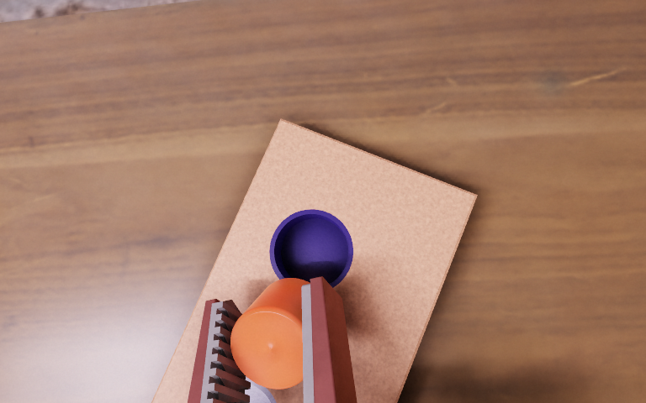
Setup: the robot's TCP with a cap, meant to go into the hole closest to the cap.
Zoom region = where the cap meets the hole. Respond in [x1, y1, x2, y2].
[160, 113, 450, 403]
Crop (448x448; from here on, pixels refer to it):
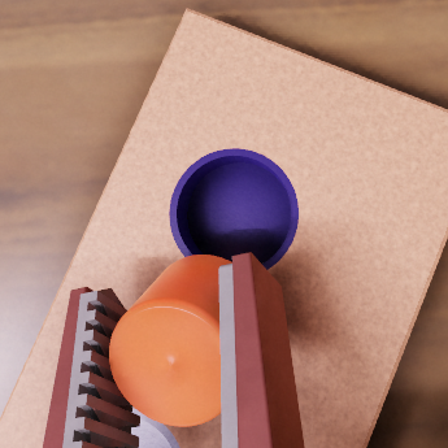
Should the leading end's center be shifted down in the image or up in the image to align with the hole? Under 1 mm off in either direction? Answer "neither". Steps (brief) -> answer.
Leading end at (208, 311), hole at (233, 212)
Gap along the axis ≈ 5.1 mm
Pushed straight in, it lands at (211, 308)
Its miss has a component of 95.9 px down in the image
Scale that way ≈ 4.25 px/mm
Offset = 95.9 / 4.25 = 22.6 mm
=> up
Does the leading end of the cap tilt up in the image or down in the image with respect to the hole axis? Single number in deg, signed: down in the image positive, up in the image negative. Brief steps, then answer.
Leading end at (208, 311)
20 mm back along its center line: (178, 354)
If it were straight, that would be at (193, 322)
The difference has a component of 33.0 px down in the image
At about 5.22 px/mm, that's 33.0 / 5.22 = 6.3 mm
Its tail end leans asin(6.3 / 20) = 18° that way, so its leading end points up in the image
=> -18
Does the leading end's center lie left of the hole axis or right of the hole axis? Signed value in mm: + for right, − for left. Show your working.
Leading end at (208, 311), hole at (233, 212)
Gap along the axis ≈ 5.1 mm
Pushed straight in, it lands at (211, 308)
Its miss has a component of 21.6 px left
Scale that way ≈ 4.15 px/mm
Offset = 21.6 / 4.15 = 5.2 mm
=> -5.2
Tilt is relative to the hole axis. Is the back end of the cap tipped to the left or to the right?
left
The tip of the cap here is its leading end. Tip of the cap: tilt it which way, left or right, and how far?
9° to the left
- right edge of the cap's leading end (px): (266, 315)
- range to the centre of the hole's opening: 15.7 cm
